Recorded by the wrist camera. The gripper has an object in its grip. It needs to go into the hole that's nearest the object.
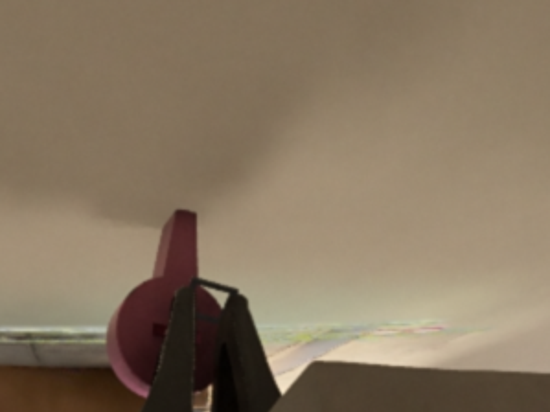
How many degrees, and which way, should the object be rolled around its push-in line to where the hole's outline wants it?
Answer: 12° counterclockwise.
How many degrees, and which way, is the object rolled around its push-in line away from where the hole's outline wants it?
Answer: 12° clockwise.
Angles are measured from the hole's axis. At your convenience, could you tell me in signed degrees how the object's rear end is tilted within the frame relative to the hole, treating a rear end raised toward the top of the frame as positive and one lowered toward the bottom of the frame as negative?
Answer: +15°
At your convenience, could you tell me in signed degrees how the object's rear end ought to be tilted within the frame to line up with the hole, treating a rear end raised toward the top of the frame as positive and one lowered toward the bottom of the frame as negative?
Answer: -15°
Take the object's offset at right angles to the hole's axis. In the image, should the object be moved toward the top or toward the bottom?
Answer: Bottom
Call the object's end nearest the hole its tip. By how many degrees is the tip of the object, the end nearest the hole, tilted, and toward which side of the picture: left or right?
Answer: 11° to the right
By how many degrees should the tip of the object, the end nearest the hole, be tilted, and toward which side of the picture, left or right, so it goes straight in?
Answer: 11° to the left
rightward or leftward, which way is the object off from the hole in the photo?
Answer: rightward
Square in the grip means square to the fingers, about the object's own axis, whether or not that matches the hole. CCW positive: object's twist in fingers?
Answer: -10°
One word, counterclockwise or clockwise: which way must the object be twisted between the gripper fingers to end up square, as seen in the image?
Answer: counterclockwise
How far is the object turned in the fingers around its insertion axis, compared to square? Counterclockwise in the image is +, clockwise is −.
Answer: -10°
